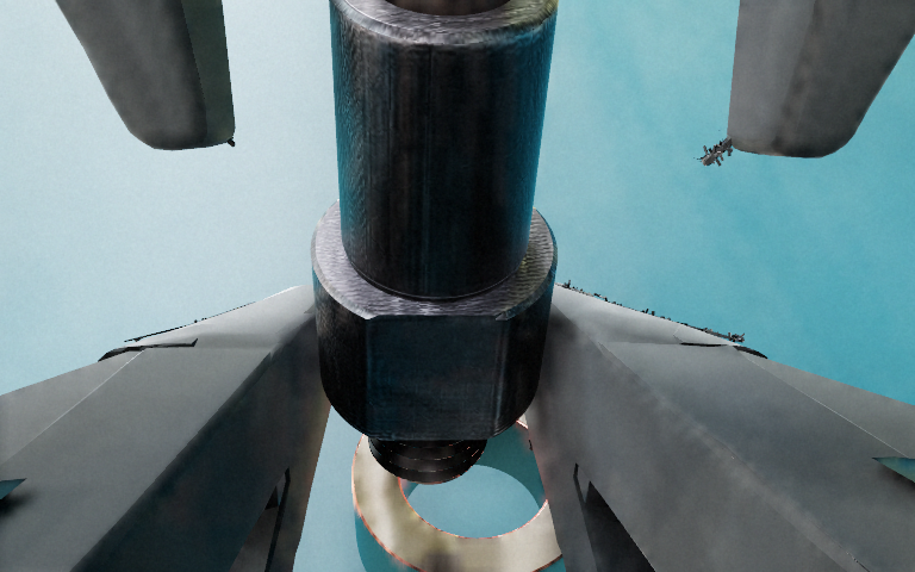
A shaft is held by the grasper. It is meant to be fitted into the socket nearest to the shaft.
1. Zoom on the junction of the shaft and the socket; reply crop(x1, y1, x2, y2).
crop(190, 42, 720, 572)
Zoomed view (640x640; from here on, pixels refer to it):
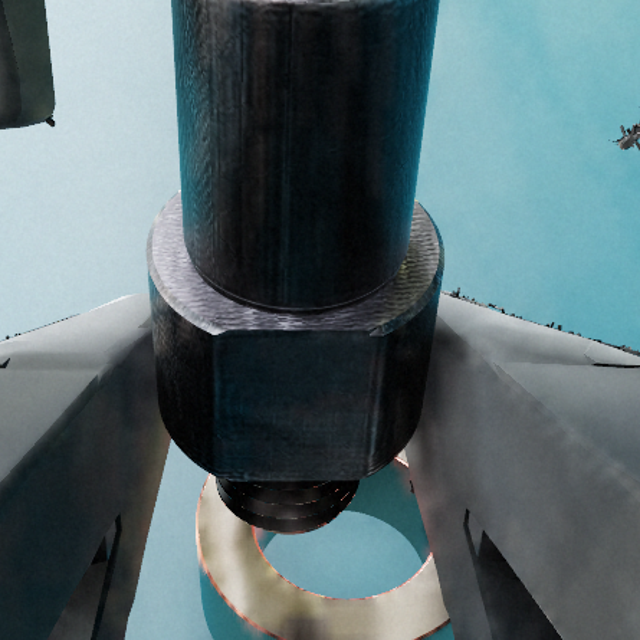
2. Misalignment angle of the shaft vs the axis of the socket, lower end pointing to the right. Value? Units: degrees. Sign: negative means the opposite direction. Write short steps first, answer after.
Lower end at [284, 483]
30 mm back along its center line: [294, 199]
If it were straight, that would be at [285, 204]
The difference has a component of 8.4 px to the right
At about 15.41 px/mm, that's 8.4 / 15.41 = 0.5 mm
Its rear end leans asin(0.5 / 30) = 1° that way, so its lower end points to the left
Answer: -1
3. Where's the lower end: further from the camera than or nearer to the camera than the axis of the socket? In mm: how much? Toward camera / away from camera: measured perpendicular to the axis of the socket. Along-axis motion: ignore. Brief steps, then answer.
Lower end at [284, 483], socket at [345, 516]
Gap along the axis ≈ 2.2 mm
Pushed straight in, it lands at [284, 499]
Its miss has a component of 15.1 px further from the camera
Scale that way ≈ 9.89 px/mm
Offset = 15.1 / 9.89 = 1.5 mm
Answer: Further, 1.5 mm
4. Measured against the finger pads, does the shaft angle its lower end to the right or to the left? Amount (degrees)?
0°
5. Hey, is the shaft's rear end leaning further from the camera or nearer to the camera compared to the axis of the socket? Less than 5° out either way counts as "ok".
ok
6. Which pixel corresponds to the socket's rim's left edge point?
[253, 513]
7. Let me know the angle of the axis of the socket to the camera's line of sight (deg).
35°
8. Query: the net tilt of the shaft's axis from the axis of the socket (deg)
1°
